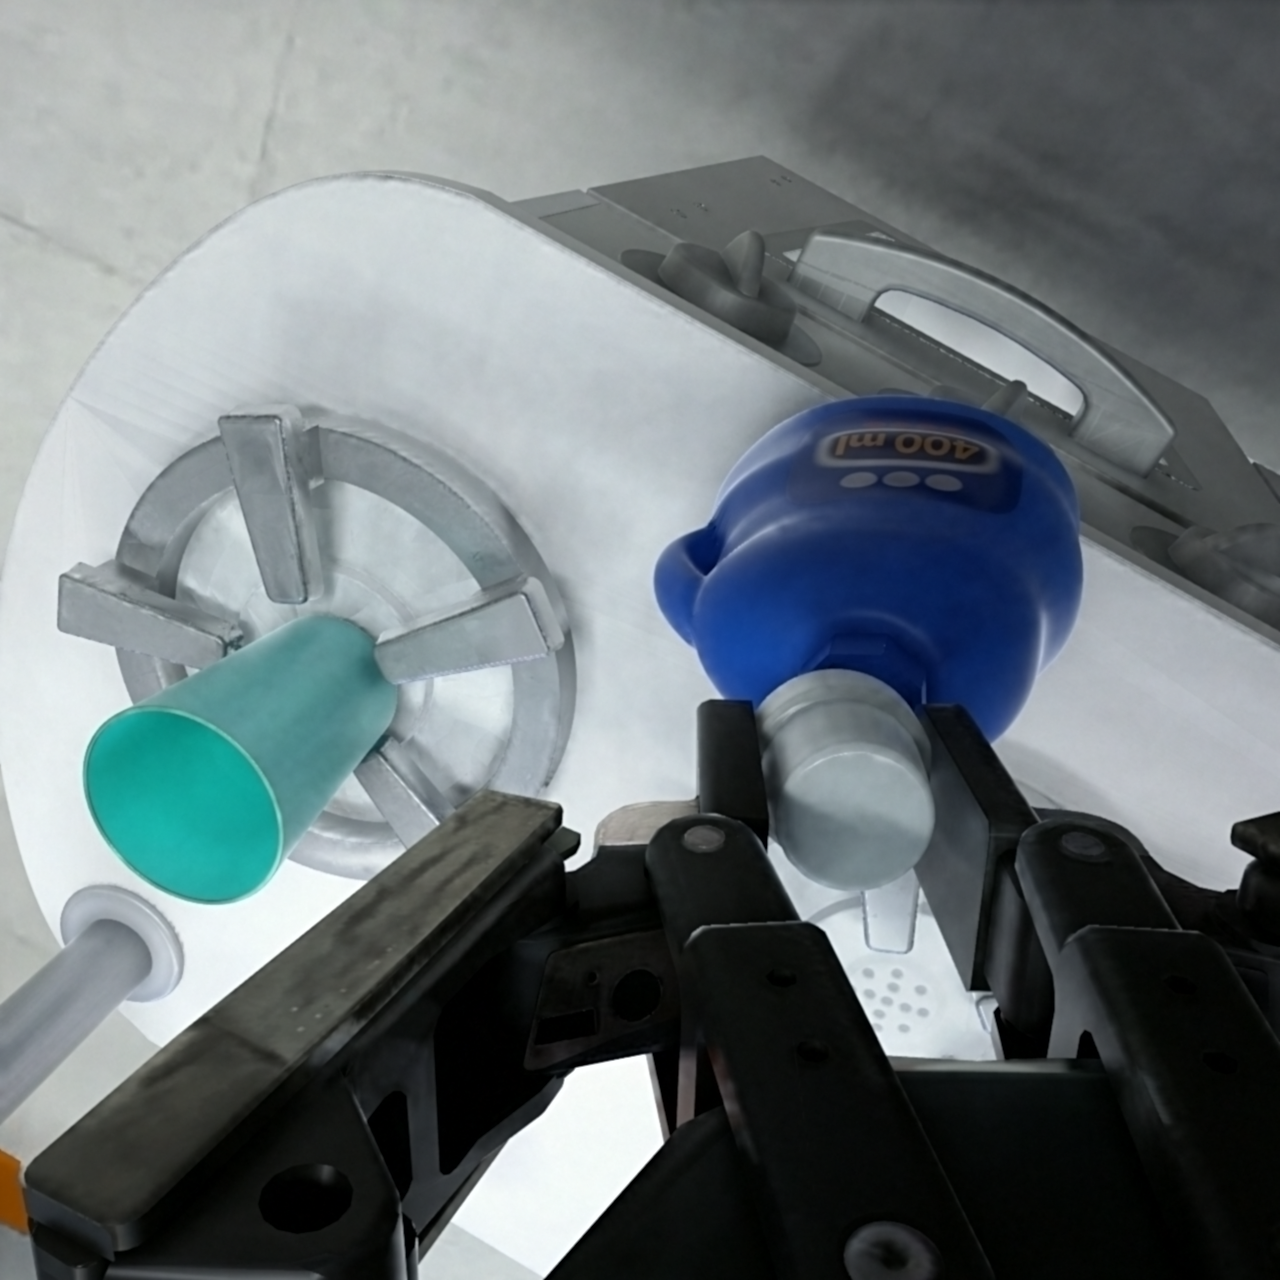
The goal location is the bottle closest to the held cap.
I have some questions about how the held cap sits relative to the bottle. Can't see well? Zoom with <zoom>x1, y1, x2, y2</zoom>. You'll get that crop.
<zoom>690, 580, 1010, 900</zoom>
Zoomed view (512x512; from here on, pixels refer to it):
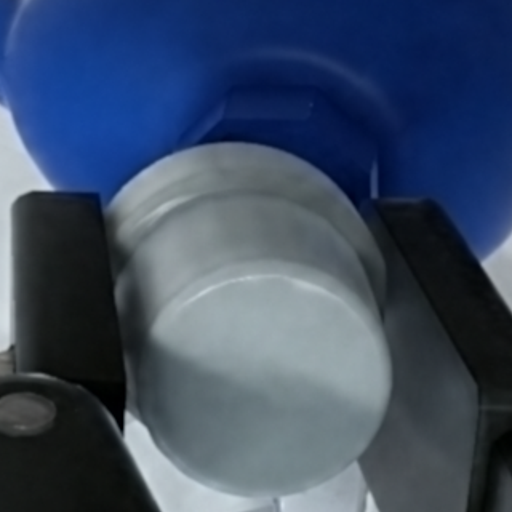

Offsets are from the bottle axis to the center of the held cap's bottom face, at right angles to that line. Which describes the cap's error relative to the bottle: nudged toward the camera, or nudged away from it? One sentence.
It's nudged away from the camera.

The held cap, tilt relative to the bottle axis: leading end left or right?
Left

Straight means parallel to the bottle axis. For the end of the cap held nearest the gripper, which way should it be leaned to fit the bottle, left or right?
left

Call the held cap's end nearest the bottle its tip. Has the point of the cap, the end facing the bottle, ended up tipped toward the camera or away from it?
Away from it

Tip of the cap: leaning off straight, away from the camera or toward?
Away
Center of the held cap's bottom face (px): (227,281)
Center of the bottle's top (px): (268,212)
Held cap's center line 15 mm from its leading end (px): (248,343)
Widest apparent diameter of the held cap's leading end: 292 px
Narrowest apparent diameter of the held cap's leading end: 274 px
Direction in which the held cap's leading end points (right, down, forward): [0.04, -0.24, 0.97]
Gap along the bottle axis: 12.9 mm
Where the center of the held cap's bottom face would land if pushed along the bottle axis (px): (244,216)
